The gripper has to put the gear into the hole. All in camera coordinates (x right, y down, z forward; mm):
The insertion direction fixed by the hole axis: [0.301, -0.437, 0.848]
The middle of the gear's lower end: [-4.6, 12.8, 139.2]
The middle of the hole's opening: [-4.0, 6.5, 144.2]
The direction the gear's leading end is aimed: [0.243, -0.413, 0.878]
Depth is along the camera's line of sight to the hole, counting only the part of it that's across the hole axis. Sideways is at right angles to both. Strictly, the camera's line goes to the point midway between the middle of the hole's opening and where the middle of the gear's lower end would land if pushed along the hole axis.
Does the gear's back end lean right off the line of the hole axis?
yes
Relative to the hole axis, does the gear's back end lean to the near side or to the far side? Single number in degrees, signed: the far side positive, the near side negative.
-3
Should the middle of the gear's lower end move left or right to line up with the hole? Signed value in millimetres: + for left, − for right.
3.0
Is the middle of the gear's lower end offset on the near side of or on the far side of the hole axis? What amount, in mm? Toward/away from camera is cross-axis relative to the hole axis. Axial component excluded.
far side, 2.1 mm
